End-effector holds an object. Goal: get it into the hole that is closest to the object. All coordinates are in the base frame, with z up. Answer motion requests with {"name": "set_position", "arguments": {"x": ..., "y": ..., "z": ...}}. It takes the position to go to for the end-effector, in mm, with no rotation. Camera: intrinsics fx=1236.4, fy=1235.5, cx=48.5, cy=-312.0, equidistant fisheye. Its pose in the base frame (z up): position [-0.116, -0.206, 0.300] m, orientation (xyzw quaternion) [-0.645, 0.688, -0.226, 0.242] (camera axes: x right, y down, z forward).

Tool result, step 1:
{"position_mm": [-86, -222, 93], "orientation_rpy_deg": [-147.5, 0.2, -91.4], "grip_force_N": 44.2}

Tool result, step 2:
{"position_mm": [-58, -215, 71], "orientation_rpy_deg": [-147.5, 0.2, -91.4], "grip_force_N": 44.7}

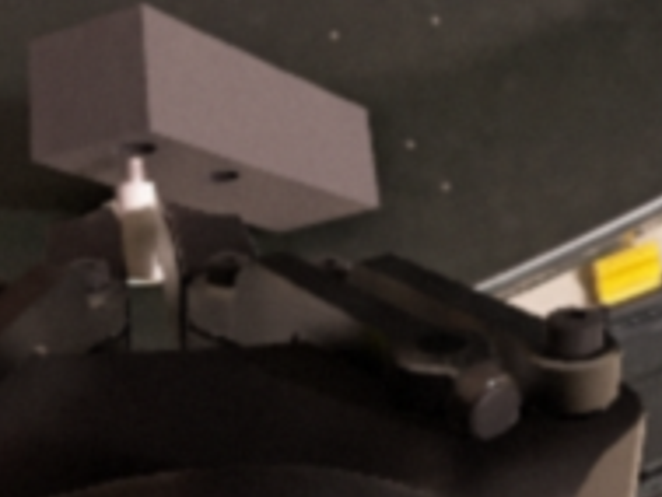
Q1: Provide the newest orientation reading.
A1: [-147.5, 0.2, -91.4]
